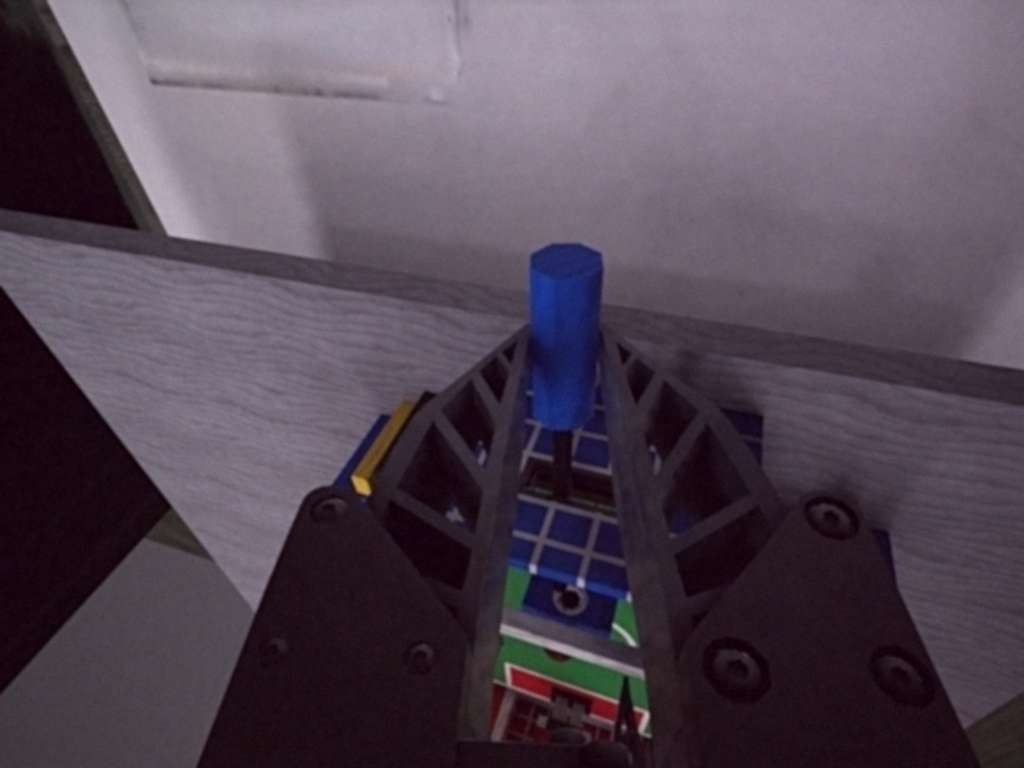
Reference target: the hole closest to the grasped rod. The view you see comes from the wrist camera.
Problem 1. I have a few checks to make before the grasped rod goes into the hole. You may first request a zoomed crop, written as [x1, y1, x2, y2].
[500, 530, 600, 630]
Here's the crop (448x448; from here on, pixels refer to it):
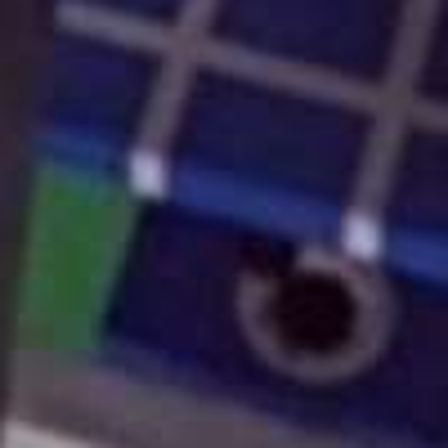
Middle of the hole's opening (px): (315, 305)
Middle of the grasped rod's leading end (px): (268, 266)
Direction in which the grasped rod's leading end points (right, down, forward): [0.05, 0.75, 0.66]
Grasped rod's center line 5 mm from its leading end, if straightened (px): (269, 233)
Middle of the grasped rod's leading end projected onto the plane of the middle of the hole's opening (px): (265, 324)
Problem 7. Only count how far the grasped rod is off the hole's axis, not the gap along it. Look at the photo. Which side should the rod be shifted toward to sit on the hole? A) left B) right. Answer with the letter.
B
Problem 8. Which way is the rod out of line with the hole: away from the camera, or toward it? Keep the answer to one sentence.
It is out of line toward the camera.
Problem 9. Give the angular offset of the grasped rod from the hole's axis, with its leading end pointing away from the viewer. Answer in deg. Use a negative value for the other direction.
-1.3
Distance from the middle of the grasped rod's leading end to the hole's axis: 4.3 mm
